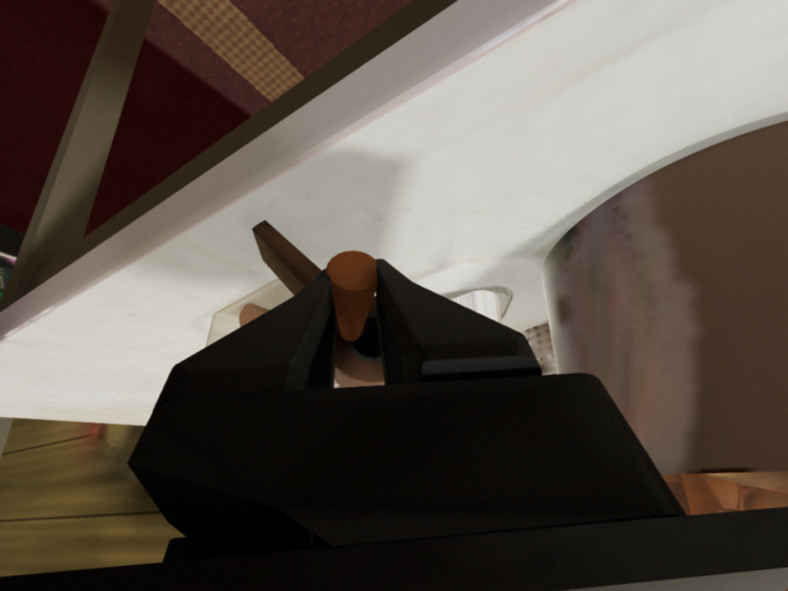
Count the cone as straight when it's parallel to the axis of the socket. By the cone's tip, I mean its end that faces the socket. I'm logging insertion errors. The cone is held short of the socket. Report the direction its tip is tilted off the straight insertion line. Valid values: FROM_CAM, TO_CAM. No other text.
TO_CAM
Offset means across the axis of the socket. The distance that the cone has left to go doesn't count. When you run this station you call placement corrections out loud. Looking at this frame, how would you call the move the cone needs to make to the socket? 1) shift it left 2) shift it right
2
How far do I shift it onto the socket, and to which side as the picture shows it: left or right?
8.7 mm to the right
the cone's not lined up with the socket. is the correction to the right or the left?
to the right
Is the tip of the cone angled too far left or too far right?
Too far right
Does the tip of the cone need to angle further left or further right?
Further left
